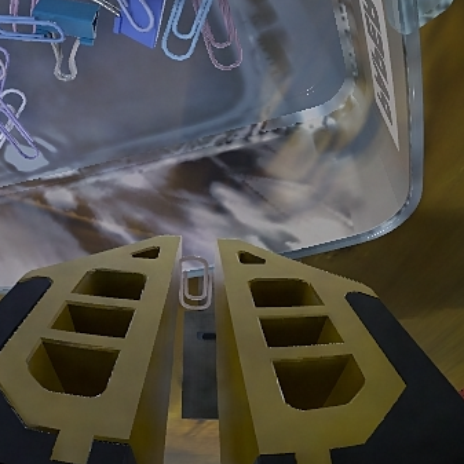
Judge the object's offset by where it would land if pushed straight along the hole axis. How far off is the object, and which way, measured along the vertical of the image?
7.4 mm toward the top
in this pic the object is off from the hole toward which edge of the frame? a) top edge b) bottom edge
a
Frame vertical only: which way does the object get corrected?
Toward the bottom
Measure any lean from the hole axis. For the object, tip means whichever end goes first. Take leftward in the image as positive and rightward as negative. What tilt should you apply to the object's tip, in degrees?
-5.9°
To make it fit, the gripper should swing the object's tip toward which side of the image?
Right
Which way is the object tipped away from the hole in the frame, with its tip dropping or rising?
dropping
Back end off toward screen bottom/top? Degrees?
Toward screen top, 18.2°
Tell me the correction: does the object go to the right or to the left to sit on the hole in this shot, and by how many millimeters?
To the right, 4.8 millimeters
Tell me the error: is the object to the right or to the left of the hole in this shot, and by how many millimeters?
To the left, 4.8 millimeters
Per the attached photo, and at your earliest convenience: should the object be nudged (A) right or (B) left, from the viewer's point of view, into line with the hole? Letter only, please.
A
